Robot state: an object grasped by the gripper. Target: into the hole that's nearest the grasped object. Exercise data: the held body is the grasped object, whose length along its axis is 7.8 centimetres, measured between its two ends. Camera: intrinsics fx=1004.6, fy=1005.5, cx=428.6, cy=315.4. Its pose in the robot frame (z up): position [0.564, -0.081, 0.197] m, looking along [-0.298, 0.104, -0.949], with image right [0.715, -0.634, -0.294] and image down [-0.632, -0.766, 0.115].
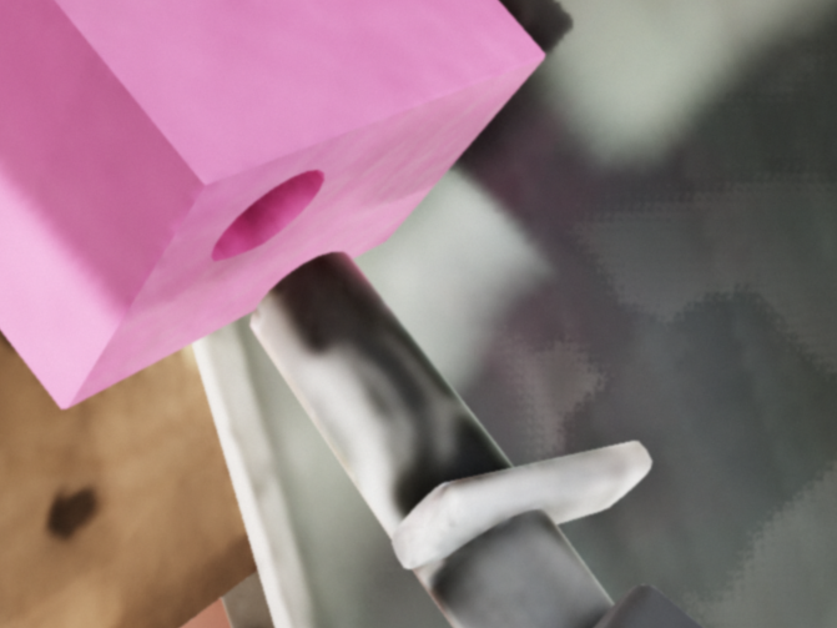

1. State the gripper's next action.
Tilt the object's tail end 2° right and 12° to the far side, pivoting on its leading end. Move the object 3 mm right. Then slide it straight in.

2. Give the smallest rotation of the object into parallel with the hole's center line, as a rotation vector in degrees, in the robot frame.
[12, 0, -2]

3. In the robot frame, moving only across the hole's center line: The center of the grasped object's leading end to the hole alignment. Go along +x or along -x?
+x

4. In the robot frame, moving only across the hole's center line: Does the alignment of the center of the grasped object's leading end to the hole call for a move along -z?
Yes

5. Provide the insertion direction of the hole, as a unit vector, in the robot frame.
[0.00, 1.00, 0.00]

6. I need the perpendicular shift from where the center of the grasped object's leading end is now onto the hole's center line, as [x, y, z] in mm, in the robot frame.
[2.7, 0.0, -1.5]
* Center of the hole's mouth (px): (269, 217)
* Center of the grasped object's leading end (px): (300, 292)
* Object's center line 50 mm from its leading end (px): (533, 608)
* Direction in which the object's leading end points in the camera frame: [-0.59, -0.75, 0.31]
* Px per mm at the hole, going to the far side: 2.1
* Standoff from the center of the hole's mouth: 11 mm
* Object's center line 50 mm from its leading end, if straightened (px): (544, 592)
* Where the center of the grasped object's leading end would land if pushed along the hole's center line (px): (250, 230)
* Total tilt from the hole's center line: 12°
